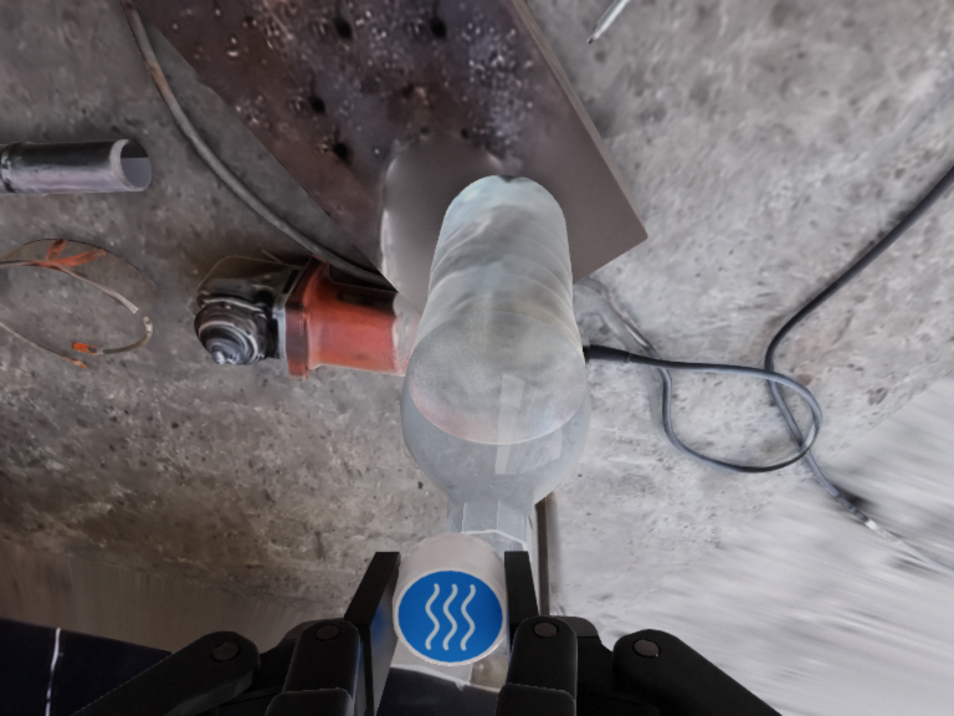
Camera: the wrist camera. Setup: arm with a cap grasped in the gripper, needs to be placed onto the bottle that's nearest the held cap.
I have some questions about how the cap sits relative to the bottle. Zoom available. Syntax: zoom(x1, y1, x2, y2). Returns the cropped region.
zoom(300, 420, 580, 700)
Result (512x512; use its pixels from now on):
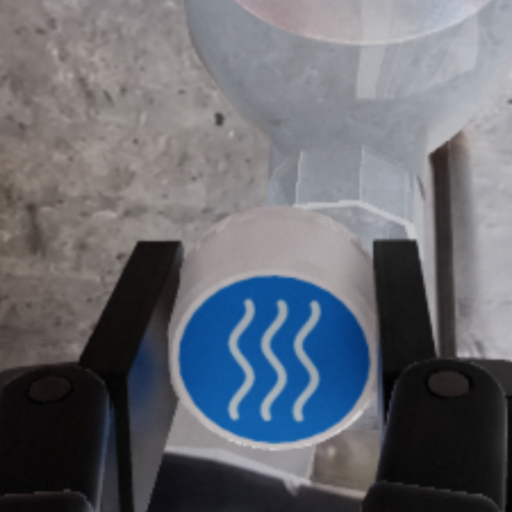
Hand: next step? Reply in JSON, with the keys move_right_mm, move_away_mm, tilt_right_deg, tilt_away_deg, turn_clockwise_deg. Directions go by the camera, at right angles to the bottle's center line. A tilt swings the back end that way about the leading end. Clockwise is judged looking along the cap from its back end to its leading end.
{"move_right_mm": 9.3, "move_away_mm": 0.3, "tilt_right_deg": -1, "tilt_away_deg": 27, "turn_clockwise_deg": 0}
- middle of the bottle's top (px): (343, 246)
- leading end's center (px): (279, 300)
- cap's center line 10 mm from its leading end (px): (275, 342)
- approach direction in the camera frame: [0.07, -0.63, 0.77]
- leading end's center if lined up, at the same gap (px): (340, 306)
